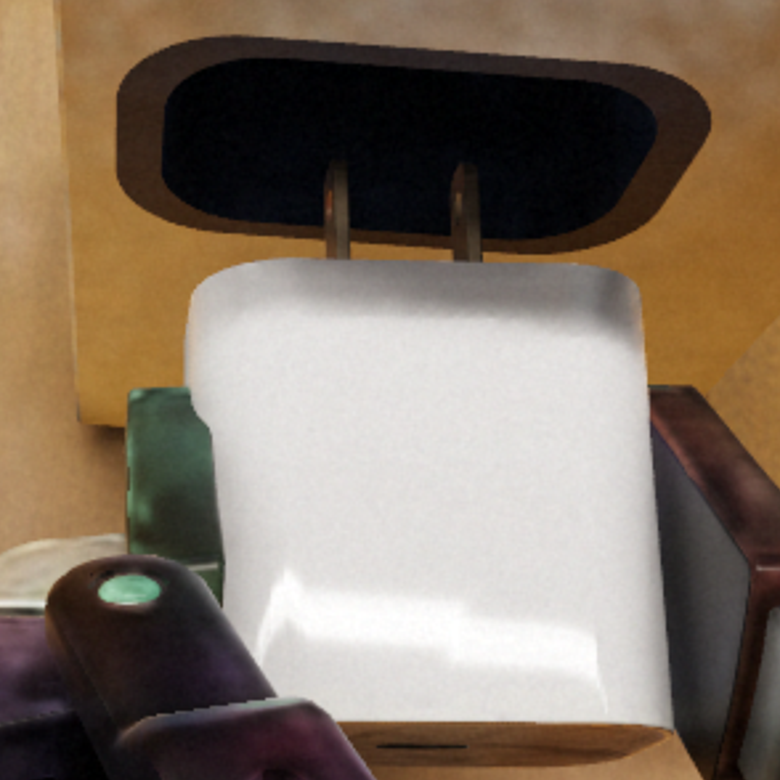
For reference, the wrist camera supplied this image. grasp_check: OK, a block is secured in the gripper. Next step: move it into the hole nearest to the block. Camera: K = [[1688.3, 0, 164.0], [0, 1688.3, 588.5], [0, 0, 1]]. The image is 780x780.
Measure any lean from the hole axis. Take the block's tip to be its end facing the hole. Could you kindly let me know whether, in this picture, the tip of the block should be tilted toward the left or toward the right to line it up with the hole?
The tip should be tilted toward the right.
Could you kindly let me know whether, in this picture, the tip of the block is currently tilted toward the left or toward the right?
The tip is tilted toward the left.
